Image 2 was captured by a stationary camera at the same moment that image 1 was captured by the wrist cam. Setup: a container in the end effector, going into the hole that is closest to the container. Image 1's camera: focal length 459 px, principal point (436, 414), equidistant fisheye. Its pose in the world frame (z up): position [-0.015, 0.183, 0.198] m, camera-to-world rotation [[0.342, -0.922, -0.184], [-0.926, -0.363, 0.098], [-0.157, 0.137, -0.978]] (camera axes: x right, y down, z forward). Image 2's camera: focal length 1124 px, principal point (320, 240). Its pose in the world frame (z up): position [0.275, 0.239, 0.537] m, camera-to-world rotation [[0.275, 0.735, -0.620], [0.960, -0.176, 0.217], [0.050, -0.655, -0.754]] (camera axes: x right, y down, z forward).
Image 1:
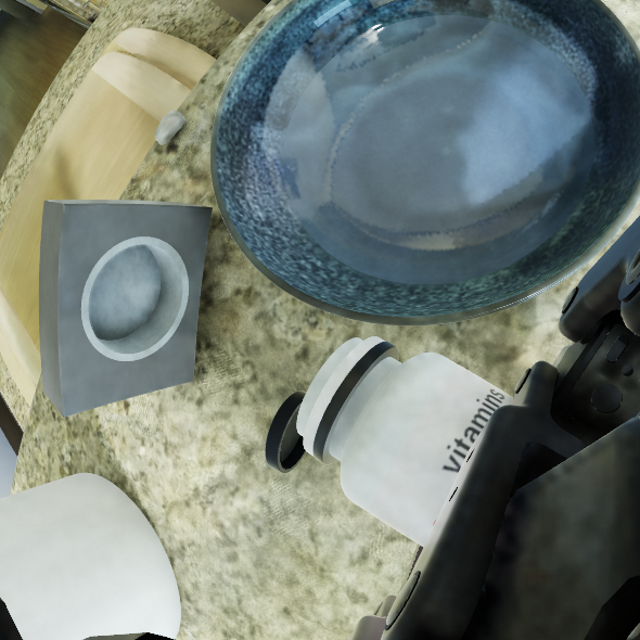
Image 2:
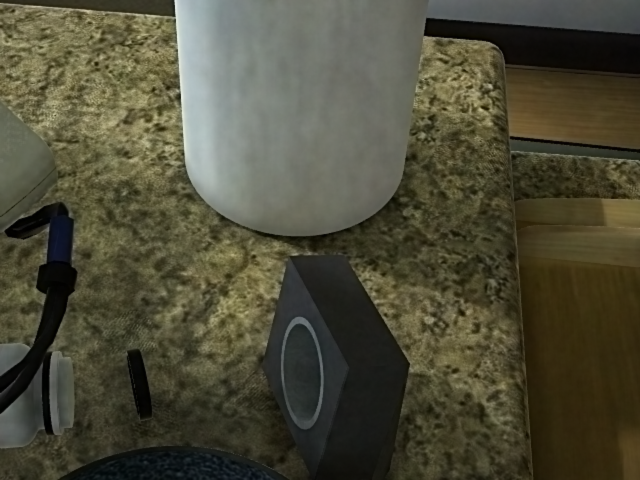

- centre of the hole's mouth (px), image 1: (137, 300)
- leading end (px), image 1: (331, 387)
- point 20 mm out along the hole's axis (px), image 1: (157, 310)
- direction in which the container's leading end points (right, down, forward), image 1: [-0.85, -0.52, 0.08]
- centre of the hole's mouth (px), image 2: (301, 372)
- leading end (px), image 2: (71, 392)
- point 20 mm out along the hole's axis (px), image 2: (266, 375)
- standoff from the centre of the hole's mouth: 122 mm
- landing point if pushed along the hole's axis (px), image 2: (302, 377)
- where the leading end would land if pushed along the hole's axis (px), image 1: (139, 294)
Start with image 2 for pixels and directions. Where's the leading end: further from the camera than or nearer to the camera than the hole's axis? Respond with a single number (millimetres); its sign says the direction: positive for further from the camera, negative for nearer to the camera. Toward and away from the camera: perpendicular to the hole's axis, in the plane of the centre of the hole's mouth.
-1
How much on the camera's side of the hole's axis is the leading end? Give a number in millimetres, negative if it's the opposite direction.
1
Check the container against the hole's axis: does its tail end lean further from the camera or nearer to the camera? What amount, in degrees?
16 deg further
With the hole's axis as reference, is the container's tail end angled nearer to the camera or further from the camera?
further
